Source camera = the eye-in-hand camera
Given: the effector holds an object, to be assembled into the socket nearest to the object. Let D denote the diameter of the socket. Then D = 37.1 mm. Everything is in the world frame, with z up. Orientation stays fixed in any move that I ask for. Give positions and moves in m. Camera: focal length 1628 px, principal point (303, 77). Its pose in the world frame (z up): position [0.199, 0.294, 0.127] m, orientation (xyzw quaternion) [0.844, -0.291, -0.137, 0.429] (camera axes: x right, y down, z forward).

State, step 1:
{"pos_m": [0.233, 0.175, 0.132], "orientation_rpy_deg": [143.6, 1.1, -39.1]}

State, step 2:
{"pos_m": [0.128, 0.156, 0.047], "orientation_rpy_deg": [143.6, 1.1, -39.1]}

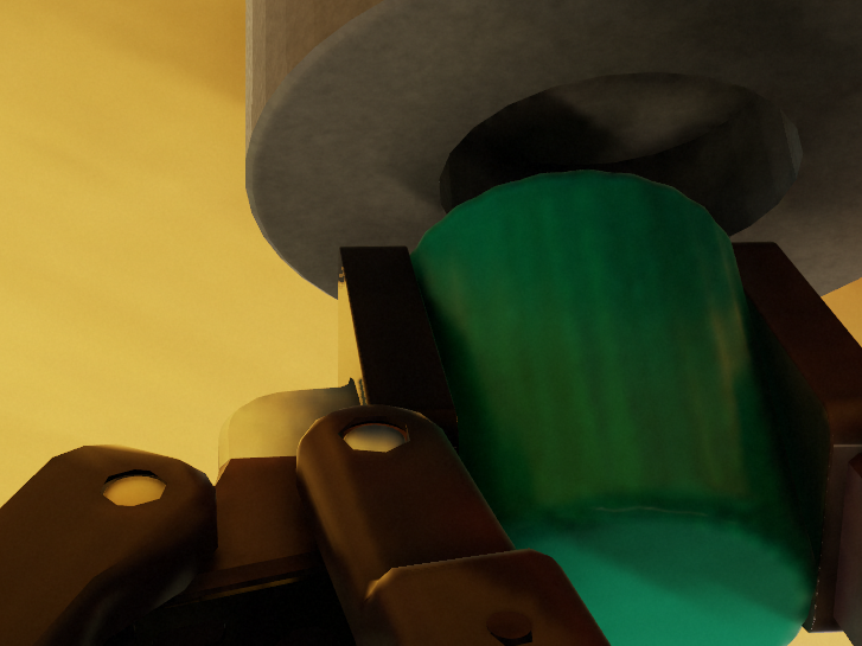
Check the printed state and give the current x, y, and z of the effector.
[0.128, 0.156, 0.047]

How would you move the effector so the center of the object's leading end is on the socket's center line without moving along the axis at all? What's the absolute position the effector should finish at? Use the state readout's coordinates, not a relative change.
[0.136, 0.156, 0.047]

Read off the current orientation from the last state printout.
[143.6, 1.1, -39.1]

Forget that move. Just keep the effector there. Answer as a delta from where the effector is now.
[0.000, 0.000, 0.000]
